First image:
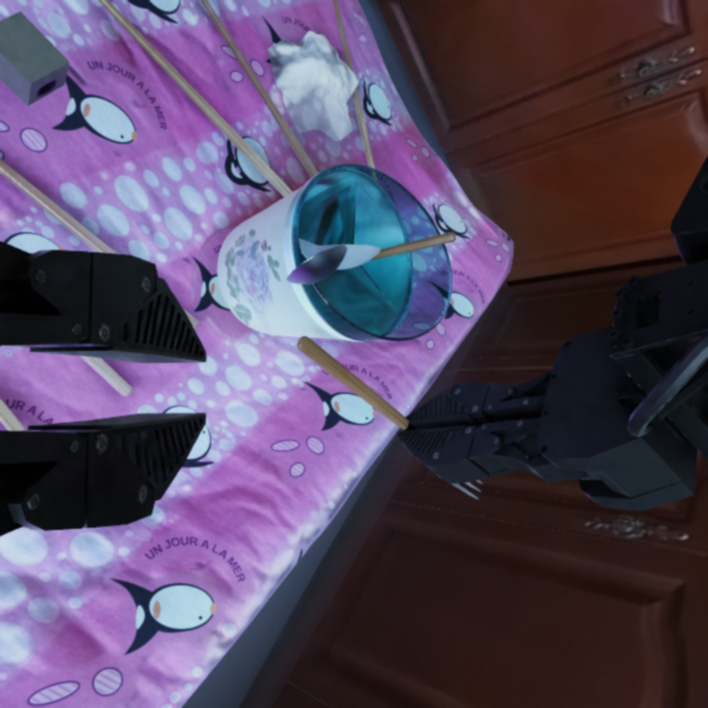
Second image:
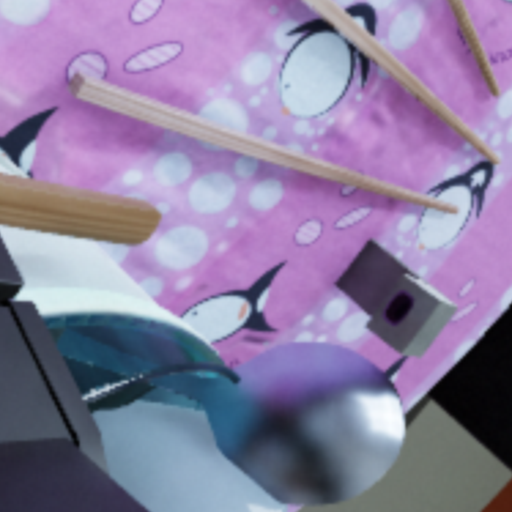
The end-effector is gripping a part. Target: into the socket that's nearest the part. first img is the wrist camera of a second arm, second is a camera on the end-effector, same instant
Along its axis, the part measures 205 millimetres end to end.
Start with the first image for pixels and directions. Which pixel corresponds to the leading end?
(299, 340)
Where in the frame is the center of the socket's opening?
(46, 88)
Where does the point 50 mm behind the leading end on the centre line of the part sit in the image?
(352, 382)
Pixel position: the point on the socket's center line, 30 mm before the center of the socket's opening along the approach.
(92, 133)
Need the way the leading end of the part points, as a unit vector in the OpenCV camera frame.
[-0.69, -0.59, -0.42]
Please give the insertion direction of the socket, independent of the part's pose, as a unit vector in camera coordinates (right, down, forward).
[-0.66, -0.68, -0.32]
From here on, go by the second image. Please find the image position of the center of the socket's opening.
(398, 308)
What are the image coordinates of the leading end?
(149, 224)
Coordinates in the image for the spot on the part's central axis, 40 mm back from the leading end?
(22, 201)
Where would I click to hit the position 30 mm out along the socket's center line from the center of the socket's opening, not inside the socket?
(375, 301)
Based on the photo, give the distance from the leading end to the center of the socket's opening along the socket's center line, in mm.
198.0 mm
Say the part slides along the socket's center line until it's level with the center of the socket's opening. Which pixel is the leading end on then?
(403, 308)
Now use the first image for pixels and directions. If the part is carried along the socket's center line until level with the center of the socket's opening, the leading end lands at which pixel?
(45, 87)
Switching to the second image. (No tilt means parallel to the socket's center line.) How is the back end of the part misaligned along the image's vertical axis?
Tilted down
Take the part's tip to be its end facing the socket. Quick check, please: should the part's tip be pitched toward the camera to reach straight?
No
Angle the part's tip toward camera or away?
away
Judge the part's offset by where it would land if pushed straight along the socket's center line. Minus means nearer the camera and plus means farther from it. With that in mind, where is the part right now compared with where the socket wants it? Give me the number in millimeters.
-2.2 mm
